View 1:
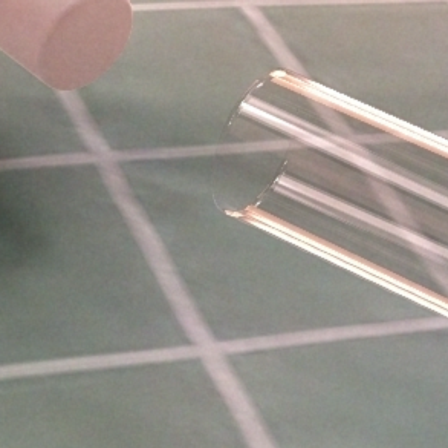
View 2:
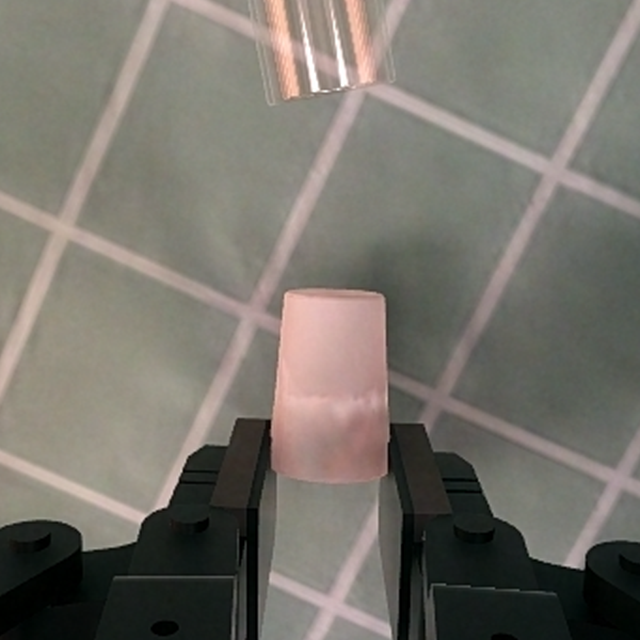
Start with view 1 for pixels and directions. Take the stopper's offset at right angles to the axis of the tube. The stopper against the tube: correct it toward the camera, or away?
toward the camera
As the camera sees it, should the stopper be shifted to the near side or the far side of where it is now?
the near side
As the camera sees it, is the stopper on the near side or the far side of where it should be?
the far side
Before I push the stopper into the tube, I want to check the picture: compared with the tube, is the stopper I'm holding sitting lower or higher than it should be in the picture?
higher
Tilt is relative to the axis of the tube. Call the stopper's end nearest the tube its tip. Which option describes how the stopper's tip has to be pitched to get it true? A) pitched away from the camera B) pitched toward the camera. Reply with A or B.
A
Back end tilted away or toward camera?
away
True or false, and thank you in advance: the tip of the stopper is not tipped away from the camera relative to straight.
True
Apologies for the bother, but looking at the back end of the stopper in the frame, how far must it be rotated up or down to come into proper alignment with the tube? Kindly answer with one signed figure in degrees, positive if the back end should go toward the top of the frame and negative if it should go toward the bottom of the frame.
-14°
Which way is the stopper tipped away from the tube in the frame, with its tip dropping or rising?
dropping
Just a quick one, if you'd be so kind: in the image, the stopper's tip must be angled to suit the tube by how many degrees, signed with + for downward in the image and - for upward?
-14°
